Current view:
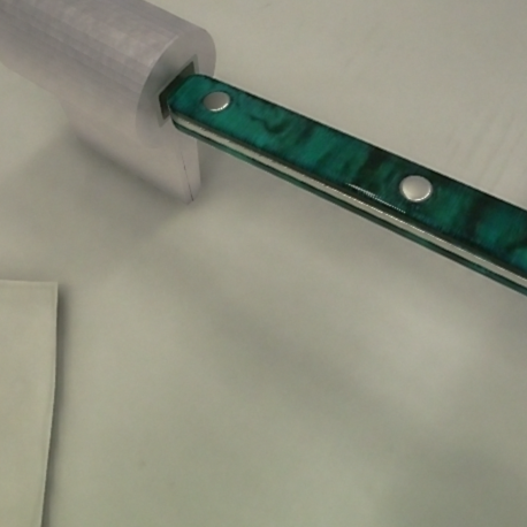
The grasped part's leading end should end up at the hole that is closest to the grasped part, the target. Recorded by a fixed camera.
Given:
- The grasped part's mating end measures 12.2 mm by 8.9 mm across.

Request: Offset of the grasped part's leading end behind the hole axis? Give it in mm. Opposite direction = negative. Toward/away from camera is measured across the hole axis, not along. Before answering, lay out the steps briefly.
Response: Leading end at (177, 96), hole at (178, 90)
Gap along the axis ≈ 1.1 mm
Pushed straight in, it lands at (173, 94)
Its miss has a component of 2.7 px toward the viewer
Scale that way ≈ 2.05 px/mm
Offset = 2.7 / 2.05 = 1.3 mm
Answer: -1.3
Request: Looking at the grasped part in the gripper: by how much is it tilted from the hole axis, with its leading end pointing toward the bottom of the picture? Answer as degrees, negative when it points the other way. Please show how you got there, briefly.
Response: Leading end at (177, 96)
50 mm back along its center line: (375, 186)
If it were straight, that would be at (372, 201)
The difference has a component of 14.3 px toward the top of the picture
At about 5.04 px/mm, that's 14.3 / 5.04 = 2.8 mm
Its rear end leans asin(2.8 / 50) = 3° that way, so its leading end points toward the bottom of the picture
Answer: +3
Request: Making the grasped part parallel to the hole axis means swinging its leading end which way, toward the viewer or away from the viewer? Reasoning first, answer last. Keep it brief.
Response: If it were straight, the grasped part would be seen about 63° from end-on
It's seen about 57° from end-on
Its rear end leans 63 - 57 = 6° toward the viewer, so its leading end points away from the viewer
Answer: toward
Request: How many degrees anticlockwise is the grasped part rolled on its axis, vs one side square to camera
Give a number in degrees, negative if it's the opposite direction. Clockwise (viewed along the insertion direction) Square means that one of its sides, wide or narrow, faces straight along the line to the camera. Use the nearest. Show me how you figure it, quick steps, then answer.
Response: Across its leading end, its midline runs from (164, 109) to (190, 83)
Square to the camera, that would run from (168, 115) to (185, 76)
So it's rolled about 34° clockwise
Answer: -34
